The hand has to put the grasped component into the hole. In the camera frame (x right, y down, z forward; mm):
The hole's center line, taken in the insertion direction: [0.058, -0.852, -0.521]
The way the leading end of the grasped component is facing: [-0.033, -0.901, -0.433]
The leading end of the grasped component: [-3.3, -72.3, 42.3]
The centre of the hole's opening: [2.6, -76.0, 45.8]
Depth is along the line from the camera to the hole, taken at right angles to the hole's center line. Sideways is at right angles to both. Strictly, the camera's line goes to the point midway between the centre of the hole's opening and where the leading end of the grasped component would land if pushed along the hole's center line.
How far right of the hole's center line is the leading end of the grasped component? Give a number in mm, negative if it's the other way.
-6
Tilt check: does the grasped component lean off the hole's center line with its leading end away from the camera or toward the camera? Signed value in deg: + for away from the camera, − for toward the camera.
6
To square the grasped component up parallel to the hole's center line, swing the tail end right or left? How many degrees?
Left, 5 degrees
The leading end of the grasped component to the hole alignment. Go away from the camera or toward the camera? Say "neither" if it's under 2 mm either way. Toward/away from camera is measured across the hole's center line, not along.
Away
